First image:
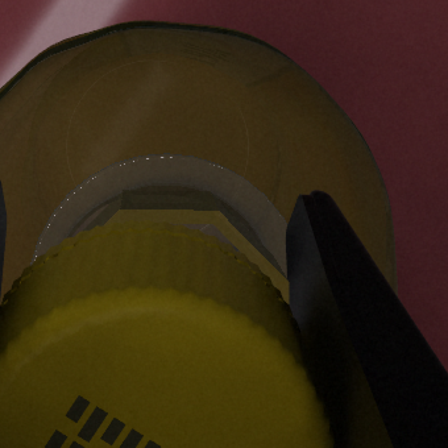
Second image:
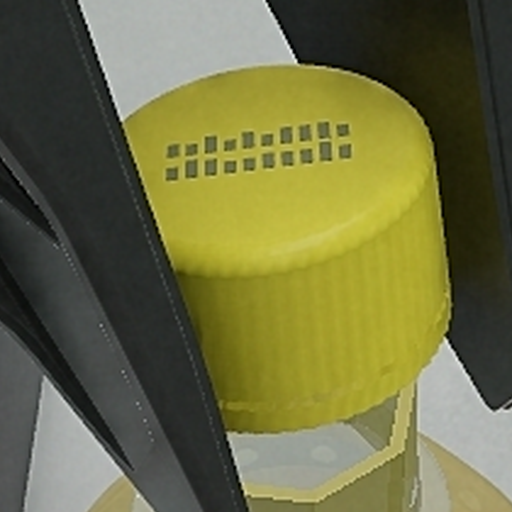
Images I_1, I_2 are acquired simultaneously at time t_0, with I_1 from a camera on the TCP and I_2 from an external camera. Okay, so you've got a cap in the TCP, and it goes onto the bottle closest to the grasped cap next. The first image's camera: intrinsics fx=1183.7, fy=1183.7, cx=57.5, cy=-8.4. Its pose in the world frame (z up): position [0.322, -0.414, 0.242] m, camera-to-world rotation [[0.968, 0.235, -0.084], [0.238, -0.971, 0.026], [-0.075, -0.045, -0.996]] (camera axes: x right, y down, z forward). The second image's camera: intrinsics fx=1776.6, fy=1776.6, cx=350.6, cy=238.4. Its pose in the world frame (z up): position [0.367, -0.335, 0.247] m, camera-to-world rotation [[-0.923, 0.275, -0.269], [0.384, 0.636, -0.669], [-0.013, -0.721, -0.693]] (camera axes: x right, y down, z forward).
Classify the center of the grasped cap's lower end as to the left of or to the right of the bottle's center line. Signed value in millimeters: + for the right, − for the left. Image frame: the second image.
0.5

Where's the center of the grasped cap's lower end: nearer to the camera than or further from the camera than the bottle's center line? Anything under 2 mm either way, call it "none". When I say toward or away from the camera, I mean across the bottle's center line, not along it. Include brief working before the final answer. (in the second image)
The second image: leading end at x=285, y=318, bottle at x=284, y=396
The first image: leading end at x=143, y=377, bottle at x=169, y=329
Let g be the gap along the axis, d the offset away from the second image's camera, and s the offset to the right in the second image
s ≈ 0.5 mm
In the second image it looks 7.4 mm out along the axis: 0.66 g + 0.75 d = 7.4
In the first image it looks -2.8 mm across the axis (right is positive): -0.6 d - 0.8 s = -2.8
Solving: g = 6.7 mm, d = 4.0 mm
Answer: further

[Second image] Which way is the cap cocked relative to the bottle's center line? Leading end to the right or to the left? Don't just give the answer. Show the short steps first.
Leading end at x=285, y=318
10 mm back along its center line: x=271, y=236
If it were straight, that would be at x=281, y=243
The difference has a component of 9.7 px to the left
At about 10.9 px/mm, that's 9.7 / 10.9 = 0.9 mm
Its back end leans asin(0.9 / 10) = 5° that way, so its leading end points to the right
Answer: right

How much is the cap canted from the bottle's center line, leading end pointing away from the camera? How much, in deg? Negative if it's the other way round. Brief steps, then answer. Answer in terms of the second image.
If it were straight, the cap would be seen about 44° from end-on
It's seen about 50° from end-on
Its back end leans 50 - 44 = 6° further from the camera, so its leading end points nearer to the camera
Answer: -6
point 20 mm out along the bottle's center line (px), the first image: x=173, y=384
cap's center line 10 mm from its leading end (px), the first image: x=145, y=424
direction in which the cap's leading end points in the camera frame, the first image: [0.06, -0.10, 0.99]
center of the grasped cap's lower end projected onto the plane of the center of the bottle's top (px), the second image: x=287, y=364
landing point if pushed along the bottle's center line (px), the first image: x=143, y=360
